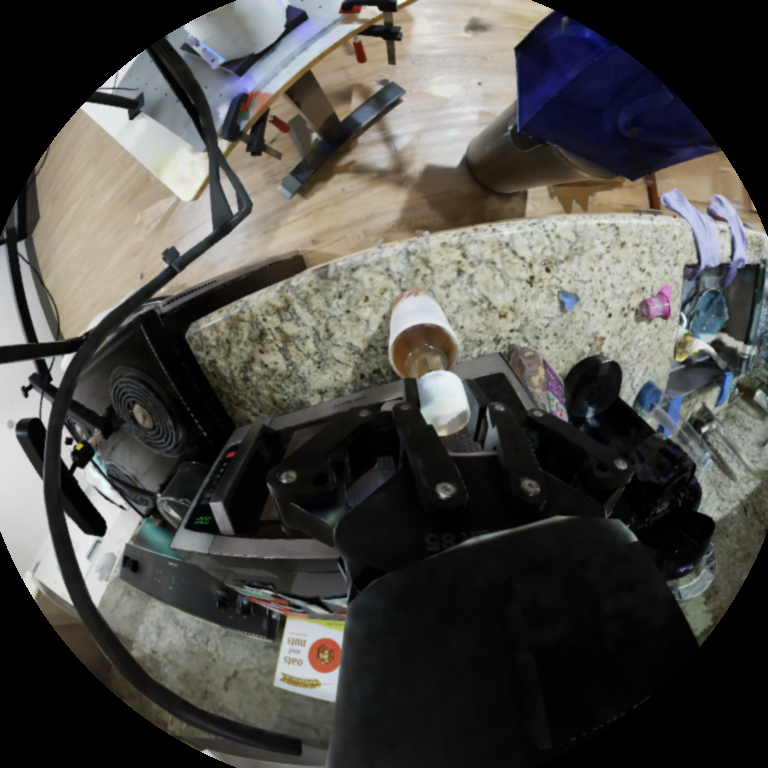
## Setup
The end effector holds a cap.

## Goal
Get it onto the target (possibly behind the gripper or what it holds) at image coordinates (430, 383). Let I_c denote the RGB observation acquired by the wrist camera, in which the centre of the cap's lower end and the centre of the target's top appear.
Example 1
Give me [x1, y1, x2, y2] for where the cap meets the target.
[360, 270, 520, 430]
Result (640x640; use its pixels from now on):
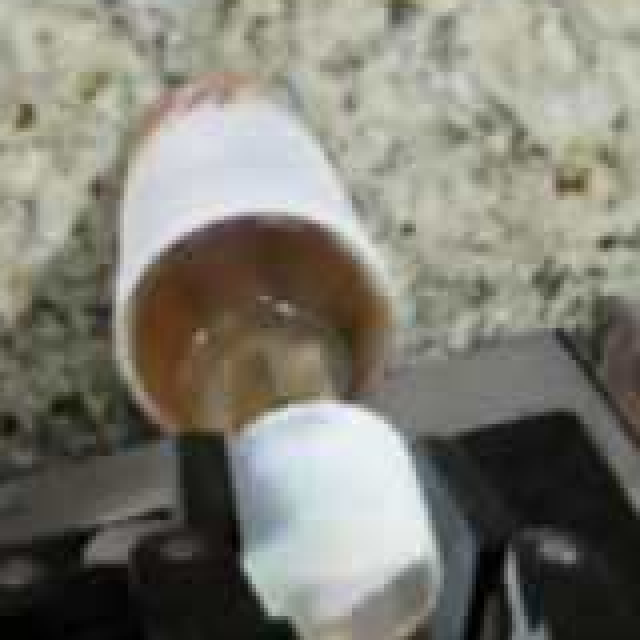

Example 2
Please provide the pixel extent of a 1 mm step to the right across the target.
5.4

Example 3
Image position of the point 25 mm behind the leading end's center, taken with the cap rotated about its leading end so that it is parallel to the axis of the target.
[337, 584]

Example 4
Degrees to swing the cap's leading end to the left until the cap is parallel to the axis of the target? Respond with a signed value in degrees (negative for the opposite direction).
+2

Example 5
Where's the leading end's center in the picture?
[313, 482]

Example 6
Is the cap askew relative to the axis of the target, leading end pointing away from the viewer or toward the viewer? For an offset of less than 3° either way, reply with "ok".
Toward

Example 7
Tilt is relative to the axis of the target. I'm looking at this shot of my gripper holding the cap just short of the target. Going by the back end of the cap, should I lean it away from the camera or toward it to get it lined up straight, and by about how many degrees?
Toward the camera, 8°

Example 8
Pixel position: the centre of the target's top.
[281, 452]

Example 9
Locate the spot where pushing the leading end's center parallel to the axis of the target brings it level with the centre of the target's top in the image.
[286, 370]

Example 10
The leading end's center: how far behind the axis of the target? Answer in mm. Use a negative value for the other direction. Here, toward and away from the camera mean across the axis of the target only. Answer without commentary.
-16.5

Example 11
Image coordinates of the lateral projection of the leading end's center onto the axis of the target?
[305, 572]

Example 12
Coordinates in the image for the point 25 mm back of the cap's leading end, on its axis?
[332, 604]

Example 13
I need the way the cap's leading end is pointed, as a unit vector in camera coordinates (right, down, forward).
[0.04, -0.64, 0.77]
